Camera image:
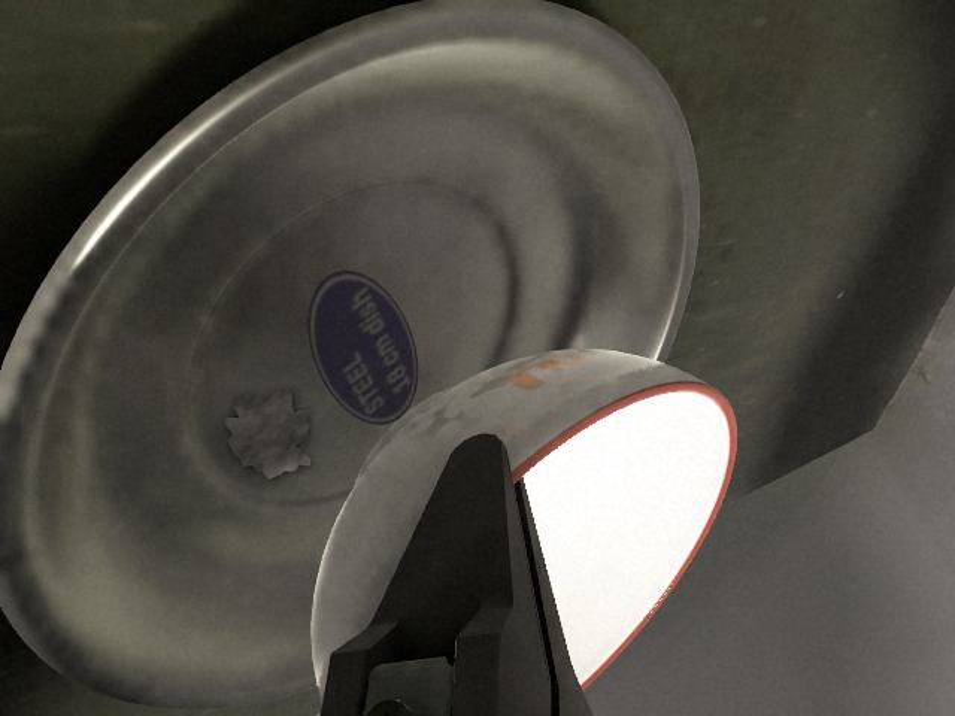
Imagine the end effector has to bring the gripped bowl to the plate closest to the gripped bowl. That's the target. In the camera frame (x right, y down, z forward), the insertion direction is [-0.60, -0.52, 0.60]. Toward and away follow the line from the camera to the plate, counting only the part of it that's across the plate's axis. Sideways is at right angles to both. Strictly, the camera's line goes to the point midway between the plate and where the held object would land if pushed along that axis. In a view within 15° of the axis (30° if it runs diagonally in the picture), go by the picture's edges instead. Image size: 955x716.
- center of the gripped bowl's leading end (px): (436, 467)
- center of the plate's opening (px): (428, 415)
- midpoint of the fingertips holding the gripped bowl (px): (496, 428)
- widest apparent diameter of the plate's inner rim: 787 px
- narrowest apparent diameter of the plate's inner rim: 500 px
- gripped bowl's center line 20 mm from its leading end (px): (500, 532)
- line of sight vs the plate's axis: 53°
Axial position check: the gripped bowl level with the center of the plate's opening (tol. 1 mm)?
no
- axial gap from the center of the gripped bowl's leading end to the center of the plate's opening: 10 mm
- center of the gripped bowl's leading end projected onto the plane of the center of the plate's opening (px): (409, 438)
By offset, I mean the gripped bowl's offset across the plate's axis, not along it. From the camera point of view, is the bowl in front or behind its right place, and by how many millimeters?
Behind, 1 mm
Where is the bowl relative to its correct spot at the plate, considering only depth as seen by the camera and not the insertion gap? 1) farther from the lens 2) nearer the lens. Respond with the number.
1
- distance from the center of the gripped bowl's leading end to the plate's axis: 6 mm
